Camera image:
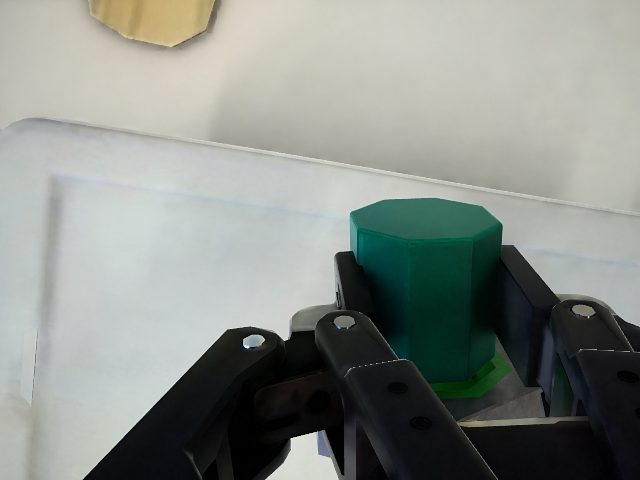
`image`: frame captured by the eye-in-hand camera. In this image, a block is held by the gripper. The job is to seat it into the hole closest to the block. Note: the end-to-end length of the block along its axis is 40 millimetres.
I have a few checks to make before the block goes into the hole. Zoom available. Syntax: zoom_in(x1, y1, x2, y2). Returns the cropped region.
zoom_in(310, 160, 580, 430)
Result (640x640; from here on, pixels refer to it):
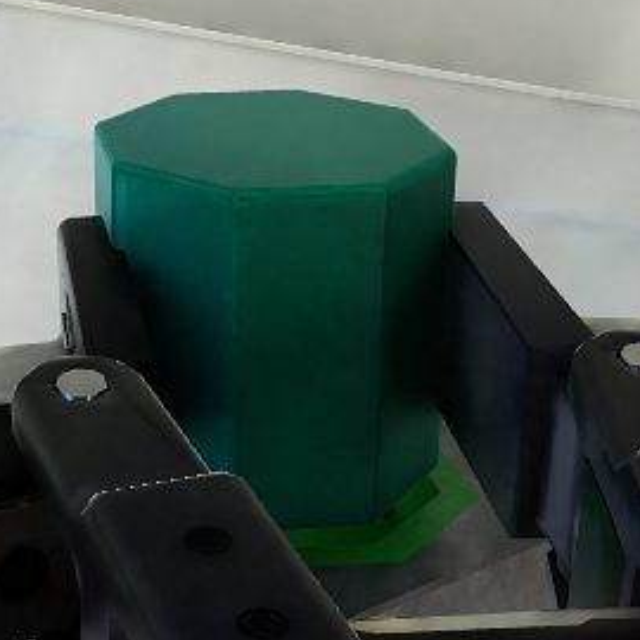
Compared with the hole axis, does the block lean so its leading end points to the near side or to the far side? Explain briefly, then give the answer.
If it were straight, the block would be seen about 66° from end-on
It's seen about 60° from end-on
Its rear end leans 66 - 60 = 6° to the near side, so its leading end points to the far side
So: Far side
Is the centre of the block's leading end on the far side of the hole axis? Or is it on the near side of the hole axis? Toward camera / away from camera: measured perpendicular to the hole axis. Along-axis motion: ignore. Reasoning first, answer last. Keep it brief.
Leading end at (262, 448), hole at (260, 468)
Gap along the axis ≈ 3.4 mm
Pushed straight in, it lands at (261, 474)
Its miss has a component of 5.9 px to the near side
Scale that way ≈ 3.55 px/mm
Offset = 5.9 / 3.55 = 1.7 mm
So: Near side
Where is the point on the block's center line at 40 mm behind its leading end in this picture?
(269, 132)
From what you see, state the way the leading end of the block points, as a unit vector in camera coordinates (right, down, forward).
[0.03, 0.94, 0.34]
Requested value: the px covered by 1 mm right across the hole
8.3
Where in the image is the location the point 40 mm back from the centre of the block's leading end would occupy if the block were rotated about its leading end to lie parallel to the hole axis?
(272, 124)
